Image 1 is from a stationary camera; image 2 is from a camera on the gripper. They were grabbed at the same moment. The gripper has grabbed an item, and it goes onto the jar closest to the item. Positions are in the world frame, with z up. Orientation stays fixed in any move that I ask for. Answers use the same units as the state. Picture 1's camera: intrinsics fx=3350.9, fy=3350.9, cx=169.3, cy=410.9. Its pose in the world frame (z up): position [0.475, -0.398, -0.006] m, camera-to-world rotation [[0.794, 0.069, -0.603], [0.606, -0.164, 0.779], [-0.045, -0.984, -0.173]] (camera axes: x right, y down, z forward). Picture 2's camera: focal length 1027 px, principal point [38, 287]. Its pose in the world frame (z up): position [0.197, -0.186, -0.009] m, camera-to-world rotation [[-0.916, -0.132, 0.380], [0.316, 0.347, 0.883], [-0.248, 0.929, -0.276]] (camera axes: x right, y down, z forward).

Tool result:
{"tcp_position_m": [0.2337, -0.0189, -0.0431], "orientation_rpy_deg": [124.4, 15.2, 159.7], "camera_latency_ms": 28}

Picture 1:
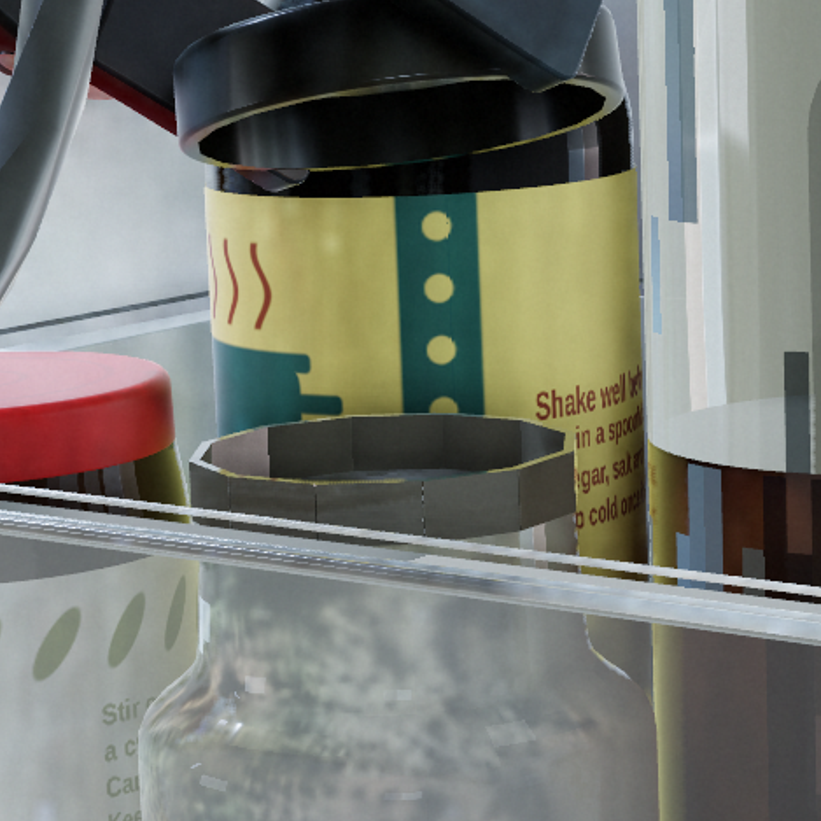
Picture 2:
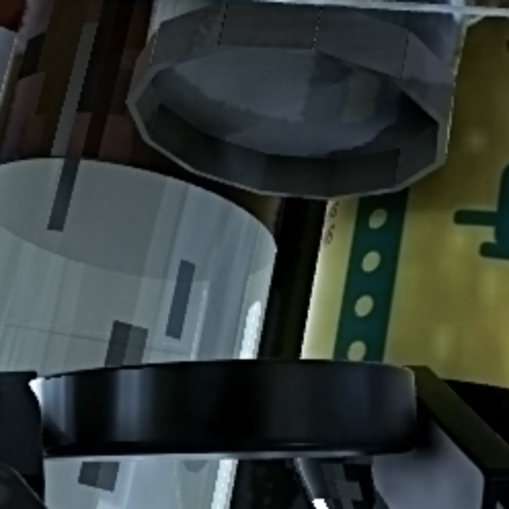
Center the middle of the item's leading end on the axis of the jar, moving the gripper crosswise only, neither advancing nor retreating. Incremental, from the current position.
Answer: [-0.0030, -0.0022, 0.0000]
